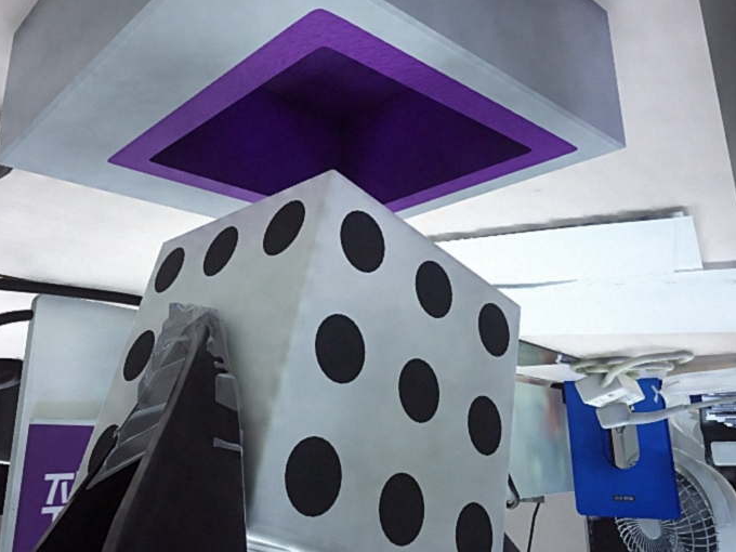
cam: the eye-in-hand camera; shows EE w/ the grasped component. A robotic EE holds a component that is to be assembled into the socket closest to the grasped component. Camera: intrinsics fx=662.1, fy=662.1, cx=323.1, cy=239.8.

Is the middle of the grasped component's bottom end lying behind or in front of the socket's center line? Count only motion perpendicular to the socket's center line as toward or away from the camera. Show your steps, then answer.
Leading end at [336, 271], socket at [336, 155]
Gap along the axis ≈ 25.0 mm
Pushed straight in, it lands at [336, 165]
Its miss has a component of 9.6 px away from the viewer
Scale that way ≈ 1.81 px/mm
Offset = 9.6 / 1.81 = 5.3 mm
Final answer: behind
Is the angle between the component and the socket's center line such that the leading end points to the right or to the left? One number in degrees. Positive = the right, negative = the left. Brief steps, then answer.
Leading end at [336, 271]
50 mm back along its center line: [282, 513]
If it were straight, that would be at [337, 519]
The difference has a component of 53.0 px to the left
At about 5.29 px/mm, that's 53.0 / 5.29 = 10.0 mm
Its back end leans asin(10.0 / 50) = 12° that way, so its leading end points to the right
Final answer: 12
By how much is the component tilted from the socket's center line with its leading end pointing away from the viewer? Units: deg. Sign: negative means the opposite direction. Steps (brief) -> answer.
If it were straight, the component would be seen about 76° from end-on
It's seen about 65° from end-on
Its back end leans 76 - 65 = 11° toward the viewer, so its leading end points away from the viewer
Final answer: 11
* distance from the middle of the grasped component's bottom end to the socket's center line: 5.3 mm
